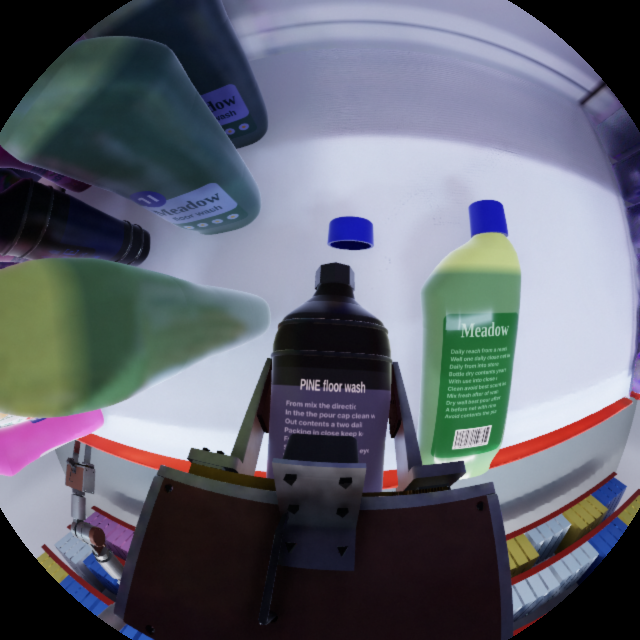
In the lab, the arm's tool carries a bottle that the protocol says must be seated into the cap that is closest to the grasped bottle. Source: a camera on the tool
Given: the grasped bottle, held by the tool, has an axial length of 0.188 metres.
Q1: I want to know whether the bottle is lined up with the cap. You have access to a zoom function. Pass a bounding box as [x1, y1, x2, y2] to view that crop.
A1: [220, 200, 440, 420]
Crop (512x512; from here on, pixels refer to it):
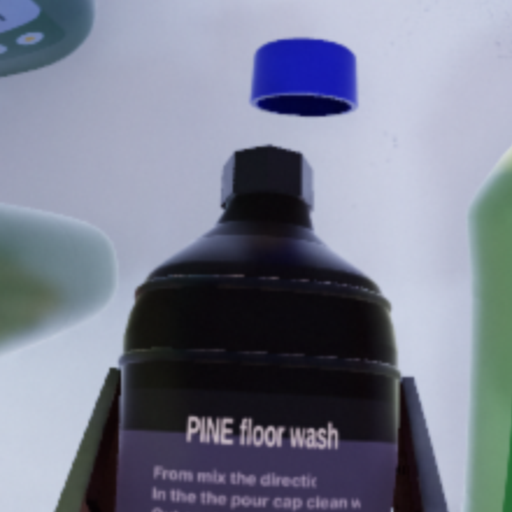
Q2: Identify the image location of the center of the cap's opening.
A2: [303, 106]
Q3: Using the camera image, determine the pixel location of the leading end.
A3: [267, 168]
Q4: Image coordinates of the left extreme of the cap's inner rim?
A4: [255, 104]
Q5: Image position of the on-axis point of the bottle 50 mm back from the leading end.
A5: [261, 329]
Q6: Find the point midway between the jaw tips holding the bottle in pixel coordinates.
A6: [260, 403]
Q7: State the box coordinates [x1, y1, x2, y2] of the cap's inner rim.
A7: [256, 94, 351, 115]
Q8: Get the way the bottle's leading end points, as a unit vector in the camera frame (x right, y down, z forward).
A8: [0.06, -0.95, 0.32]
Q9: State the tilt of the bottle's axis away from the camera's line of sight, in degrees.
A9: 61°
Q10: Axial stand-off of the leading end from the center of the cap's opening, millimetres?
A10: 18.9 mm
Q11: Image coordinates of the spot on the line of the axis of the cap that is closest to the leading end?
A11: [301, 168]
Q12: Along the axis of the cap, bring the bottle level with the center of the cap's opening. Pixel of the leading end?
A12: [270, 107]
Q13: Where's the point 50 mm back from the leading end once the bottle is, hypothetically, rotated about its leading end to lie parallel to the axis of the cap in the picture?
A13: [260, 332]
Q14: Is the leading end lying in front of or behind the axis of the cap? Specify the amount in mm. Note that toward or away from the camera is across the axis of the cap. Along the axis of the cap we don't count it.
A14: Can't tell exactly from this view: probably between 6.0 mm in front and 8.0 mm behind. A closer look or another angle would help.
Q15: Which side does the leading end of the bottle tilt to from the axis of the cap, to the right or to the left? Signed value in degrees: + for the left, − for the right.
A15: +1
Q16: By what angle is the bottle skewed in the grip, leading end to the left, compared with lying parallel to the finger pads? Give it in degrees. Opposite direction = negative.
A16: -1
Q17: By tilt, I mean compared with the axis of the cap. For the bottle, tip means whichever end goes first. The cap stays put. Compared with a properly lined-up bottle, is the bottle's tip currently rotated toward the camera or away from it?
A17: The tip is rotated 23° away from the camera.
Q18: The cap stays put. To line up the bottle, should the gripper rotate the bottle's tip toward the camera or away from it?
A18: Rotate the tip 23° toward the camera.
